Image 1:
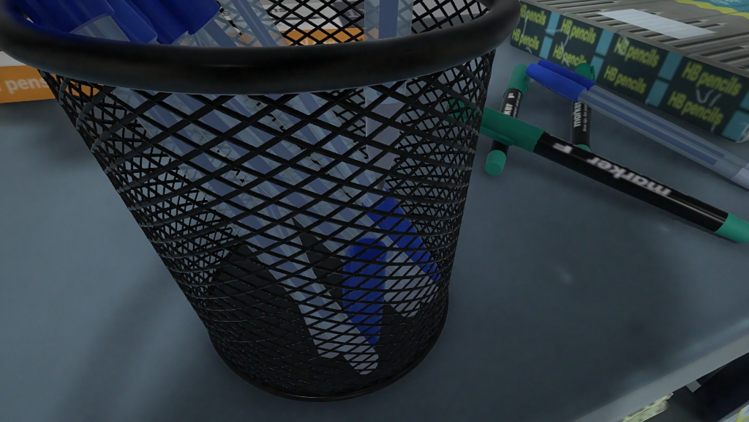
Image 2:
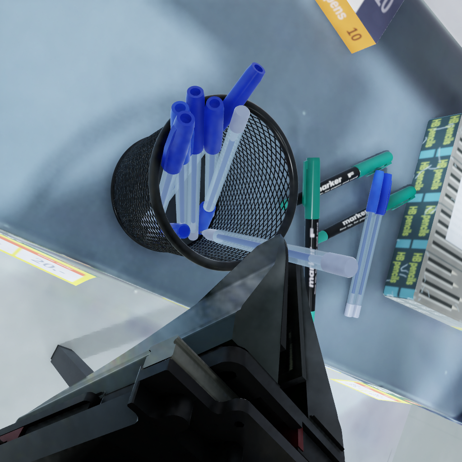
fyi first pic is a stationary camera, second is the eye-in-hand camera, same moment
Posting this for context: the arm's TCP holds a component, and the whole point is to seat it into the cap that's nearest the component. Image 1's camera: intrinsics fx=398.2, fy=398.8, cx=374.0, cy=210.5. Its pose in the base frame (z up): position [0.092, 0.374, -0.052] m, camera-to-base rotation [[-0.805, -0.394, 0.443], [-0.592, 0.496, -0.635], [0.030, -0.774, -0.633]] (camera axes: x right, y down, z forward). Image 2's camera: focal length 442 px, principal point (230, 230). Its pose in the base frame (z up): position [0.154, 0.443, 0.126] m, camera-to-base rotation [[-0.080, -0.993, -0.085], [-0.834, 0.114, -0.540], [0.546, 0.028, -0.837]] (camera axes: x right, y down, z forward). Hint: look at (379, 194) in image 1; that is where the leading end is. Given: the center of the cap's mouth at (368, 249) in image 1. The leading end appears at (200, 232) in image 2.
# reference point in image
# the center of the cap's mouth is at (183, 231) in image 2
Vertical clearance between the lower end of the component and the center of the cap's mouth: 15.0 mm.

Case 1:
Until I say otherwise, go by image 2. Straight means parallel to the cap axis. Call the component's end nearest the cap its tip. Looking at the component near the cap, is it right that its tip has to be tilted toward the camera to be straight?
Yes
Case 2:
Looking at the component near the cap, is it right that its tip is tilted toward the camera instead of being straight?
No
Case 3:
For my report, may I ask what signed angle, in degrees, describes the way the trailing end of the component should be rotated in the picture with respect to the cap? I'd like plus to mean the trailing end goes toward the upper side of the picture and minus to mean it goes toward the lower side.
+4°
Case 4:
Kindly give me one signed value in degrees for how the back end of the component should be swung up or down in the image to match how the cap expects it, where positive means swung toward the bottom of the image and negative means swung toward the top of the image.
-4°
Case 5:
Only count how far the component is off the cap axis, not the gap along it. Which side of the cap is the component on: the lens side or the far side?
the far side
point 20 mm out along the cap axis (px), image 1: (370, 181)
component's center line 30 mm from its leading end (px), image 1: (385, 66)
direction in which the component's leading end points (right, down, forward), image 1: [-0.03, 0.70, 0.71]
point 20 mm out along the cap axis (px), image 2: (199, 232)
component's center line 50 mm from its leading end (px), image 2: (241, 241)
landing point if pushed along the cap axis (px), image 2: (188, 231)
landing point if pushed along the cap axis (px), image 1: (377, 242)
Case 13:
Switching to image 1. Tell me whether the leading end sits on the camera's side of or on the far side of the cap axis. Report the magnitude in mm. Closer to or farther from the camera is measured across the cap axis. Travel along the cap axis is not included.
far side, 2.3 mm
